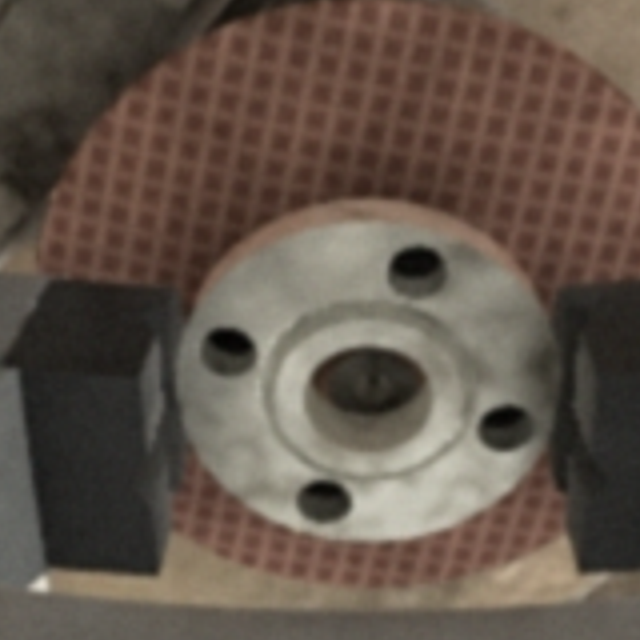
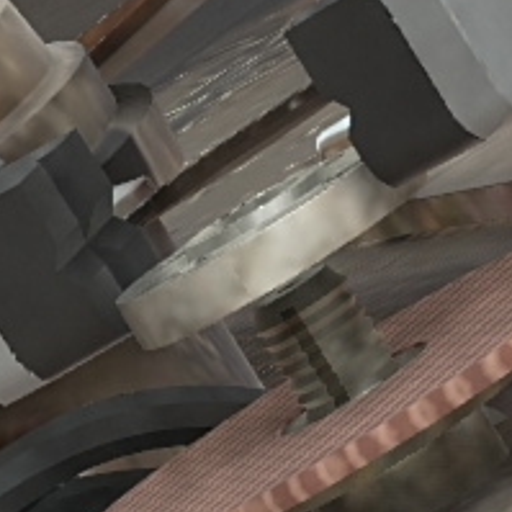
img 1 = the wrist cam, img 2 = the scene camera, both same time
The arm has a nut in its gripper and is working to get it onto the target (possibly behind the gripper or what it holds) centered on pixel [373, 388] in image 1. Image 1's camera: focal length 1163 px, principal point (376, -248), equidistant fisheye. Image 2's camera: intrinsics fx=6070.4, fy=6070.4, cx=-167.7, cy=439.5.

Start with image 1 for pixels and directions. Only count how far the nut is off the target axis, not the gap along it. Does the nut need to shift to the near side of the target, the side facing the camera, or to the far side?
far

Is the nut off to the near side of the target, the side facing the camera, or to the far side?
near
